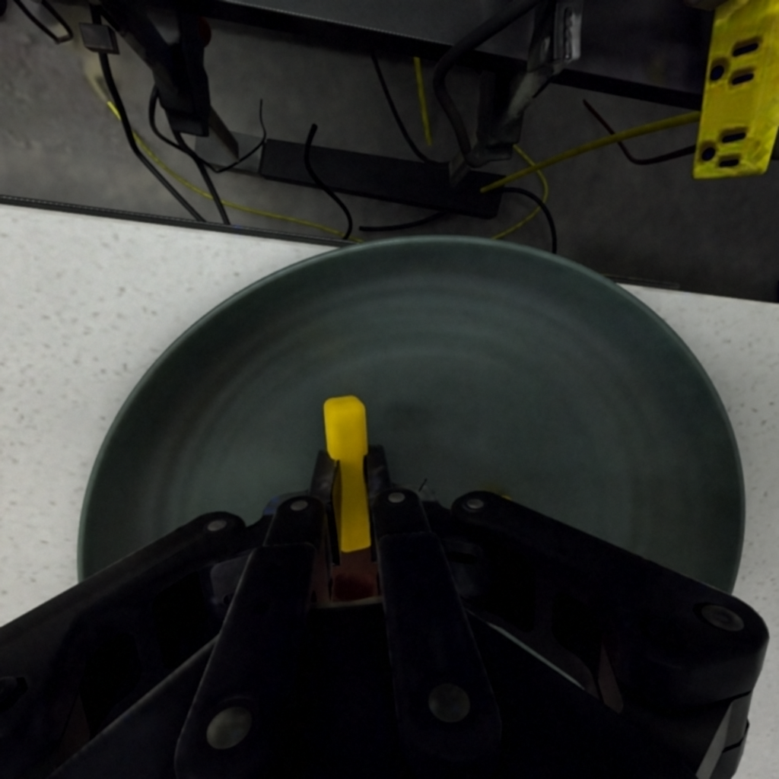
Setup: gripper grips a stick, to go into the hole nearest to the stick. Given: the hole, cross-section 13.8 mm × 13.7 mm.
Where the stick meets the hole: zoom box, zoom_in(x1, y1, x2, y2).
zoom_in(260, 440, 480, 660)
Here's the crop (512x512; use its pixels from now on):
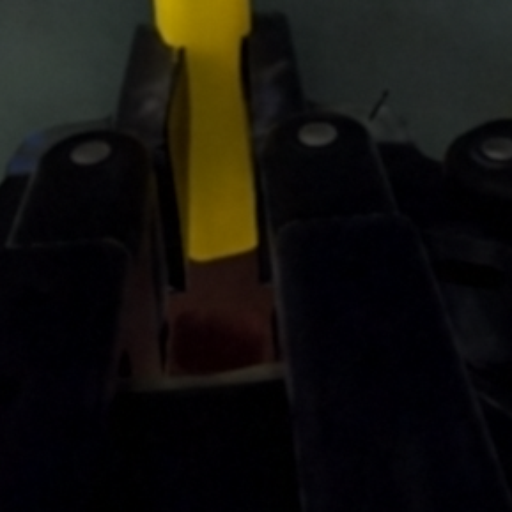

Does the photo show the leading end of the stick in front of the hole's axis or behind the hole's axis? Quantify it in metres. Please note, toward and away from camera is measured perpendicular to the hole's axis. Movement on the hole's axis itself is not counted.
behind, 0.0053 m

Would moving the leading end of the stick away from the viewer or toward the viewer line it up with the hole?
toward

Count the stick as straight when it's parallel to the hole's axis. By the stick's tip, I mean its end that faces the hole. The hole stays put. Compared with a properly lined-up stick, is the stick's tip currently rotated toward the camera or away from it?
The tip is rotated 2° away from the camera.

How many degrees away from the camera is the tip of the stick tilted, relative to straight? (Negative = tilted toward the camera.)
2°

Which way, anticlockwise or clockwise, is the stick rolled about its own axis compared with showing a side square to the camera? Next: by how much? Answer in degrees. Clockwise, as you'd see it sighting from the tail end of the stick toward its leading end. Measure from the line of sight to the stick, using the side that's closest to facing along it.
anticlockwise, 11 degrees

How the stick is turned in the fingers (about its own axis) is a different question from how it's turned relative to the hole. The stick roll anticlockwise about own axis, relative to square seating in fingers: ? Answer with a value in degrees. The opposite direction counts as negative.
13

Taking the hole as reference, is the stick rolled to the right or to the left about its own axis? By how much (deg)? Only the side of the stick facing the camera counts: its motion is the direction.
right, 13 degrees

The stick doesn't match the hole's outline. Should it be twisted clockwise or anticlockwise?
clockwise

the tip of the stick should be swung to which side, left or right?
left

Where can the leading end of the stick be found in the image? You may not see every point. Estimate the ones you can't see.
x=218, y=240

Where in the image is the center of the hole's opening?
x=219, y=339

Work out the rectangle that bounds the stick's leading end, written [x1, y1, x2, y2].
[174, 212, 264, 270]

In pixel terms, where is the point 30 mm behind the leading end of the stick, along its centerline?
x=205, y=58

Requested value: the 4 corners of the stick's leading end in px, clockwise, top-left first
x=174, y=227, x=245, y=212, x=264, y=253, x=189, y=270

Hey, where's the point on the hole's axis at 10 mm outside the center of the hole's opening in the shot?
x=222, y=280

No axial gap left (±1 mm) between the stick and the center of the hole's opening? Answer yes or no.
no

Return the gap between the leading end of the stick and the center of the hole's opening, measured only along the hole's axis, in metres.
0.0131 m

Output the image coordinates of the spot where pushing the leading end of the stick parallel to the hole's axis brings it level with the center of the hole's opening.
x=215, y=316

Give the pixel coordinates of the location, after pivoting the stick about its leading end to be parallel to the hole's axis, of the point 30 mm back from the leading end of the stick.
x=226, y=55

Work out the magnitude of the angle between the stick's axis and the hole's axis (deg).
6 degrees
